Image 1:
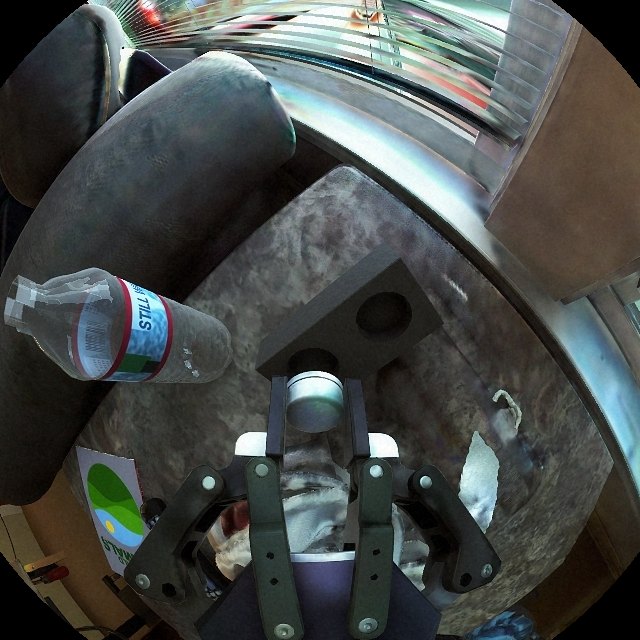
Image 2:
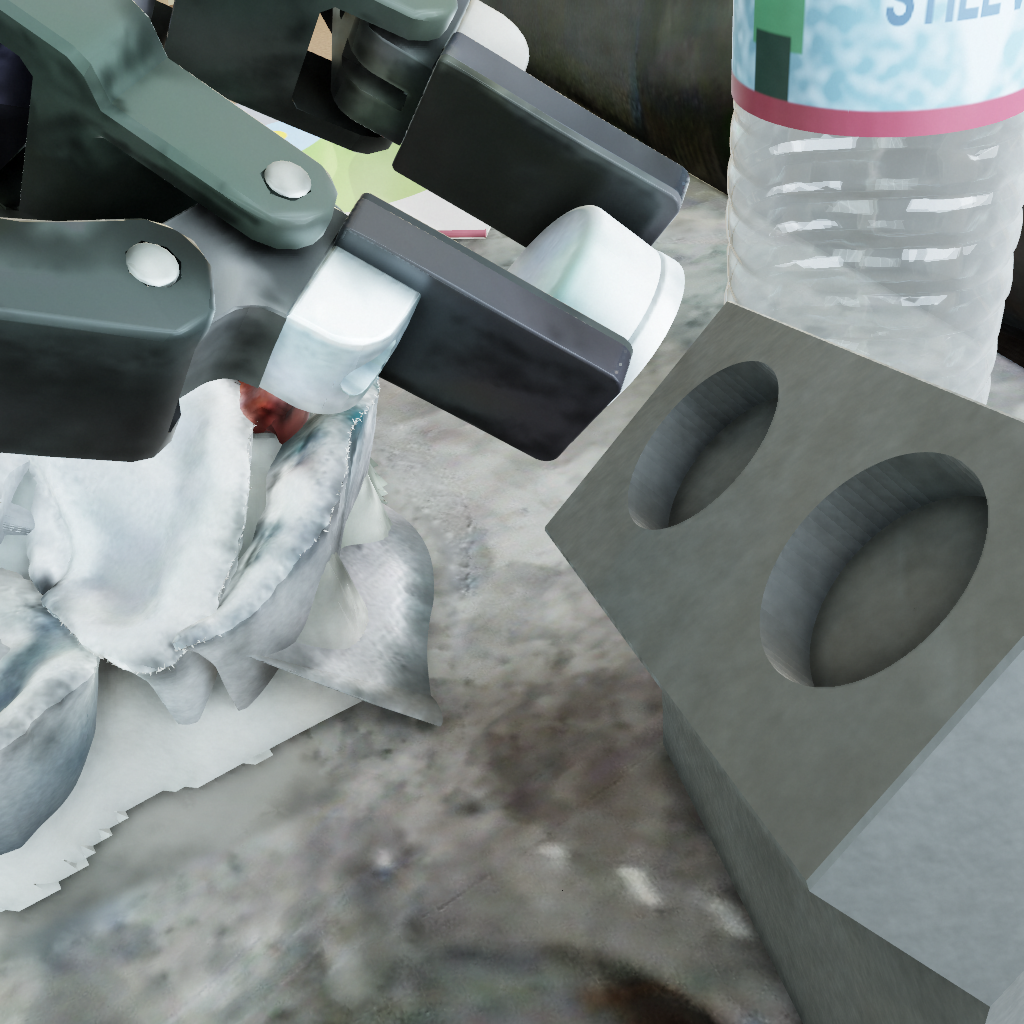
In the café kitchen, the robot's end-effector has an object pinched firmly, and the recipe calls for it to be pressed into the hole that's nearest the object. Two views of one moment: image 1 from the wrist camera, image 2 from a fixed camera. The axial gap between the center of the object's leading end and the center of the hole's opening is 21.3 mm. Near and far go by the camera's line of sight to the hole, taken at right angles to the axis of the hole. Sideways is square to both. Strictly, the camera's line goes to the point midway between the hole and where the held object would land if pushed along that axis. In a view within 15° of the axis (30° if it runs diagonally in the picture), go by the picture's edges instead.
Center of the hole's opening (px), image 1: (313, 369)
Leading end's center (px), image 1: (314, 392)
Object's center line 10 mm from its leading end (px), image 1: (314, 408)
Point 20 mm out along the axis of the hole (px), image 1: (314, 395)
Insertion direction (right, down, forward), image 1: [-0.05, -0.51, 0.86]
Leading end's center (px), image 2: (609, 346)
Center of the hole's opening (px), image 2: (699, 444)
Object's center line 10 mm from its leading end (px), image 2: (555, 302)
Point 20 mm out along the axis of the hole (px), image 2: (600, 363)
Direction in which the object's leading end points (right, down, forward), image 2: [0.76, 0.53, 0.38]
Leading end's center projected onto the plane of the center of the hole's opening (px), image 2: (715, 434)
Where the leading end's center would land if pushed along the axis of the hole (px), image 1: (312, 364)
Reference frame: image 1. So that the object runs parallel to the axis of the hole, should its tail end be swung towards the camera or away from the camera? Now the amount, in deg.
0°
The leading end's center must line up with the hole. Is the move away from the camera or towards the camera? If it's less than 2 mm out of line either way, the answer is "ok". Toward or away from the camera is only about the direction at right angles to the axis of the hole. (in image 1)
Away
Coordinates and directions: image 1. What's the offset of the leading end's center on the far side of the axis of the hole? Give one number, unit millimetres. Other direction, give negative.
-3.1
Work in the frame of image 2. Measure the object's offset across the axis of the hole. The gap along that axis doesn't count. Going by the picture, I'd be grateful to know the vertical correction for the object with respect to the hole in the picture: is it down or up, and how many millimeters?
Down, 2.6 mm
